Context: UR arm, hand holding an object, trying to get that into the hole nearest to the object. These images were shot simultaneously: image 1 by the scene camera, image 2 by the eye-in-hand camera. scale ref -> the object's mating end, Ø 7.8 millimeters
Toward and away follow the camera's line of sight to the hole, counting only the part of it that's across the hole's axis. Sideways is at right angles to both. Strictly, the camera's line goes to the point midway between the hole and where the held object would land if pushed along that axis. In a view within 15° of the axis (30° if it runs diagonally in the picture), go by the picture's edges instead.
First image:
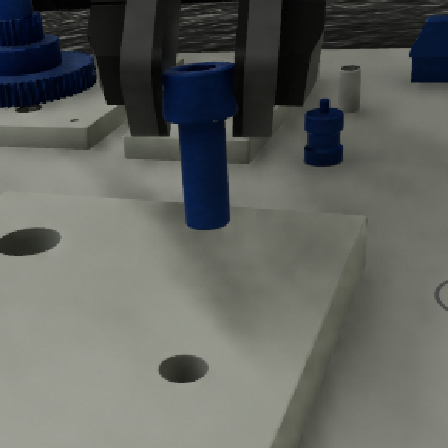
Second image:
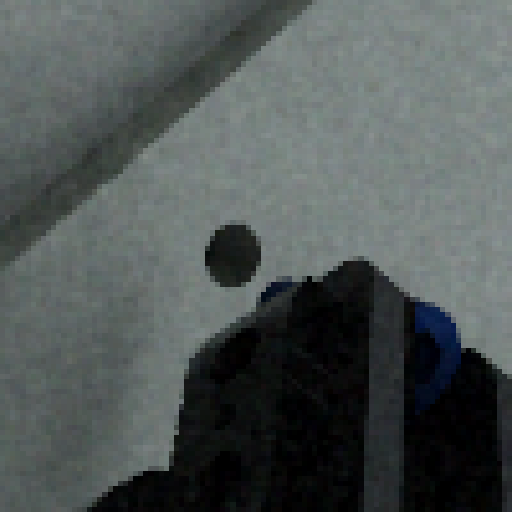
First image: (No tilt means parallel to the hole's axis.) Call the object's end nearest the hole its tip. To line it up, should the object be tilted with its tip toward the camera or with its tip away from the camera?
Tilt it 5.3° with its tip away from the camera.
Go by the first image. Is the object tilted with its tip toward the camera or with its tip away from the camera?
It's tilted 5.3° with its tip toward the camera.
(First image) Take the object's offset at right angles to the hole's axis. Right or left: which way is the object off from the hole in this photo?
It's off to the right.
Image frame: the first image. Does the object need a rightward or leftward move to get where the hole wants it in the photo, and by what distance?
Leftward, 6 mm
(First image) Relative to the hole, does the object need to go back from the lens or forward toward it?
Forward toward the lens, 8 mm.
